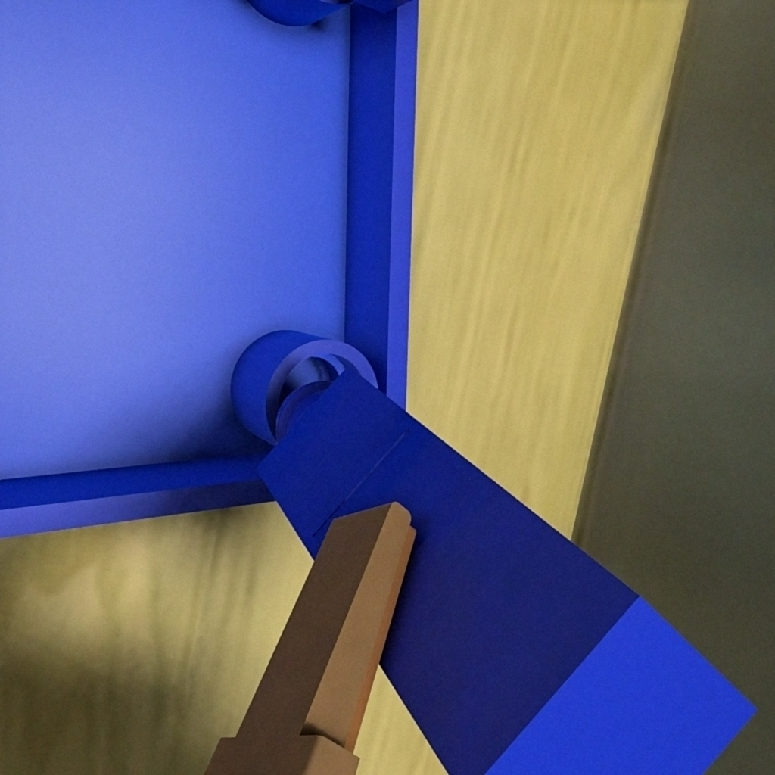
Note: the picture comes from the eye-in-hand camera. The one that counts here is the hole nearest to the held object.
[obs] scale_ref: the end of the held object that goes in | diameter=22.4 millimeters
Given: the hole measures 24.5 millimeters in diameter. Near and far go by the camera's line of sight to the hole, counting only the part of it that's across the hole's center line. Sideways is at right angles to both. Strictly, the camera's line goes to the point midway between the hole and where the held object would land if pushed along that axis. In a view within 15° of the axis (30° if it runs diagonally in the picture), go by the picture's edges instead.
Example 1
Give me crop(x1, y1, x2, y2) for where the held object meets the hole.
crop(110, 320, 480, 690)
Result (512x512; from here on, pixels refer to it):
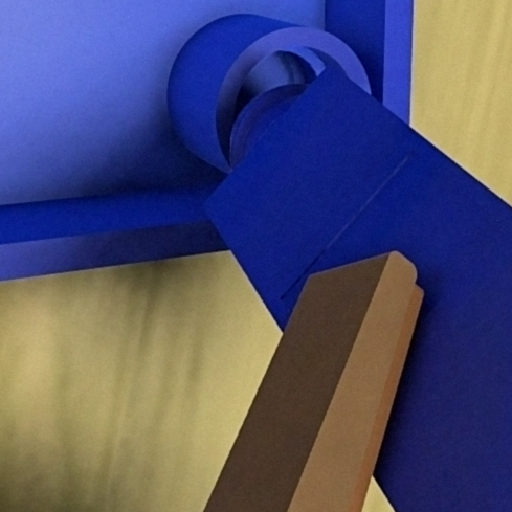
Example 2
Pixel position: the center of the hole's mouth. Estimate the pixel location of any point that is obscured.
x=296, y=112
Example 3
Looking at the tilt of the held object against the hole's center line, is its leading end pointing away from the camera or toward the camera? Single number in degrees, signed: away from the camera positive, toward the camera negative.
4.1
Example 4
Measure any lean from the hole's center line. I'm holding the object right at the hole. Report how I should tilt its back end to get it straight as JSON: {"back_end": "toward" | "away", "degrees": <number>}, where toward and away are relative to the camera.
{"back_end": "away", "degrees": 4.1}
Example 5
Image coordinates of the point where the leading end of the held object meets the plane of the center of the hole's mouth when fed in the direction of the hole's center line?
x=275, y=134
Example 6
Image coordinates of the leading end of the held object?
x=284, y=138
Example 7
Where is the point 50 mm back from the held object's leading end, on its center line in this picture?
x=389, y=250
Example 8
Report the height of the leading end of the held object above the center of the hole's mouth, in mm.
4 mm
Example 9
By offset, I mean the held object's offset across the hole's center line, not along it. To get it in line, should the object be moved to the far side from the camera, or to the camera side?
To the far side from the camera, 2 mm.
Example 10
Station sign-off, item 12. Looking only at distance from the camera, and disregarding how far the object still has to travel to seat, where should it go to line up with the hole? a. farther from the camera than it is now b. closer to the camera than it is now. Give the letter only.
a
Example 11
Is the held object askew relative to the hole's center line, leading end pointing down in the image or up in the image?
Up
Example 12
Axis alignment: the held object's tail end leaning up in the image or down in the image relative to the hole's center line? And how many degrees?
Down, 9.7 degrees
